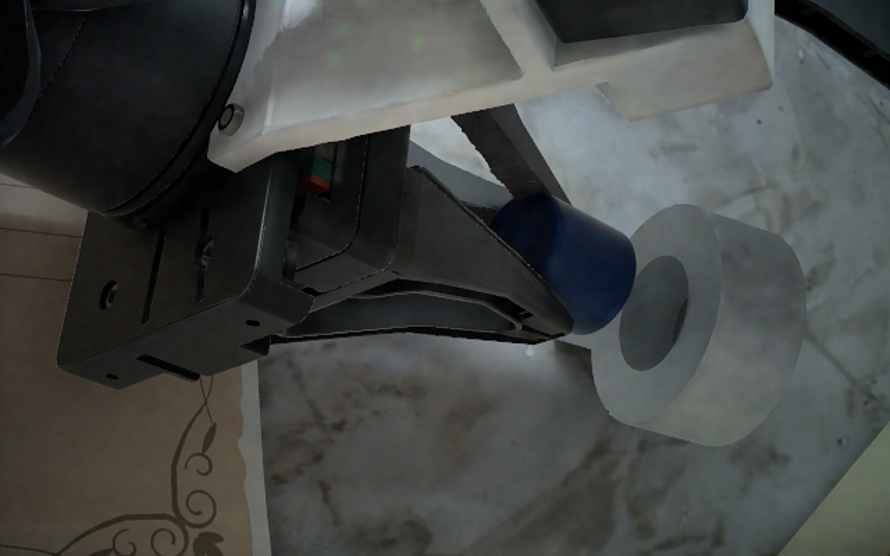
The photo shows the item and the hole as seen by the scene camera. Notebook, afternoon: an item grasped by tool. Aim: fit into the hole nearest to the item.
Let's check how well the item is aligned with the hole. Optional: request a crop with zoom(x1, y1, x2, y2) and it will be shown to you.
zoom(430, 140, 730, 440)
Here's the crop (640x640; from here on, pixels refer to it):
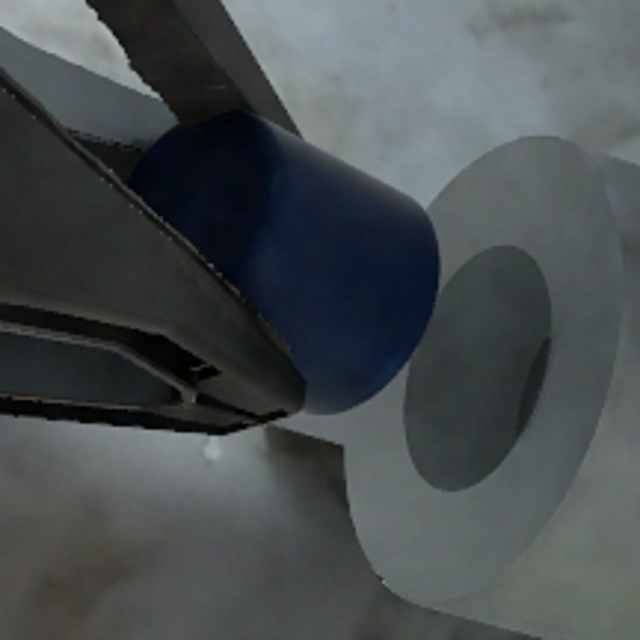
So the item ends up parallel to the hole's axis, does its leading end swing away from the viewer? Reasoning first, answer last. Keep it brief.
If it were straight, the item would be seen about 61° from end-on
It's seen about 49° from end-on
Its rear end leans 61 - 49 = 12° toward the viewer, so its leading end points away from the viewer
Final answer: no
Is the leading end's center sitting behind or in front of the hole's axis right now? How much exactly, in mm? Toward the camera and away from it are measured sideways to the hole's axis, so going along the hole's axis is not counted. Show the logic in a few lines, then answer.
Leading end at (349, 301), hole at (475, 367)
Gap along the axis ≈ 14.5 mm
Pushed straight in, it lands at (461, 336)
Its miss has a component of 22.9 px away from the viewer
Scale that way ≈ 4.77 px/mm
Offset = 22.9 / 4.77 = 4.8 mm
Final answer: behind, 4.8 mm
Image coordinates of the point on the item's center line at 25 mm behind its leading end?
(184, 219)
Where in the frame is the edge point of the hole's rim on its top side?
(513, 245)
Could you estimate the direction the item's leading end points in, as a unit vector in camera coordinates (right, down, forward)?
[0.74, 0.34, 0.58]
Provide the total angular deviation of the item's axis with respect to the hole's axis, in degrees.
15°
